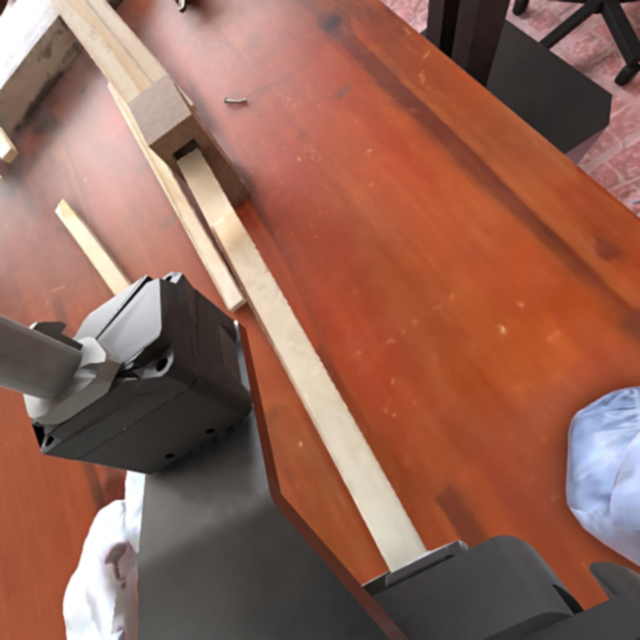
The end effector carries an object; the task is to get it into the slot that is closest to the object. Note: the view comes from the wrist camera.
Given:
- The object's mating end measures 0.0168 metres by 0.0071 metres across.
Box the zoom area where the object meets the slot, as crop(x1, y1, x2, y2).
crop(140, 110, 250, 220)
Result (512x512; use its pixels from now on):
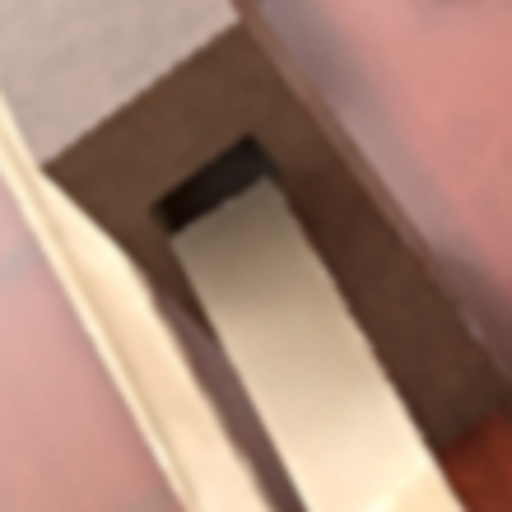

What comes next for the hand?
Twist the object 6° anticlockwise, as seen from its rear end. Shift the object 4 mm toward the viewer. Then guide it straight in.

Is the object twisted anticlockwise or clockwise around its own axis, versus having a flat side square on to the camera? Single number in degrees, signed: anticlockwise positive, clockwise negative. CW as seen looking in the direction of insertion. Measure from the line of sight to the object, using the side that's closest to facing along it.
7

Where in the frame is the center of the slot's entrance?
(217, 194)

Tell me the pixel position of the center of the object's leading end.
(229, 222)

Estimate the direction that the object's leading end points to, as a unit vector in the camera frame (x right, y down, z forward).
[-0.49, -0.82, 0.30]

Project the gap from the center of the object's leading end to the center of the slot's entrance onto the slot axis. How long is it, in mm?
1 mm

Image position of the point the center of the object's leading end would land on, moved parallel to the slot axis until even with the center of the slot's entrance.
(227, 218)

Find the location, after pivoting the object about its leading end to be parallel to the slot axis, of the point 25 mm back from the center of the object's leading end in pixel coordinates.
(295, 343)
